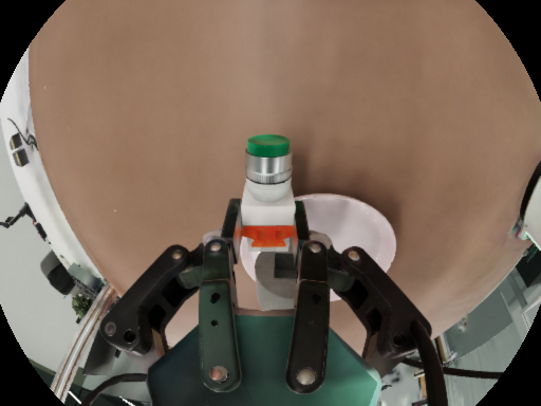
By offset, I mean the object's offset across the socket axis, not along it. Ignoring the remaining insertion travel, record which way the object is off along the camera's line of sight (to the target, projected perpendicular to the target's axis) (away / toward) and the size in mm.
Toward, 7.8 mm
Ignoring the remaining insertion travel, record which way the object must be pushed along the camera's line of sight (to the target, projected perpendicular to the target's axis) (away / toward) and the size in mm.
Away, 7.8 mm
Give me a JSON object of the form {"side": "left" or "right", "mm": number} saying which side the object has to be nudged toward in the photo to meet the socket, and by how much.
{"side": "right", "mm": 22.5}
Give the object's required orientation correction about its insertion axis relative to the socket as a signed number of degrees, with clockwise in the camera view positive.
5°
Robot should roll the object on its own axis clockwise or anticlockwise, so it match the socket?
clockwise
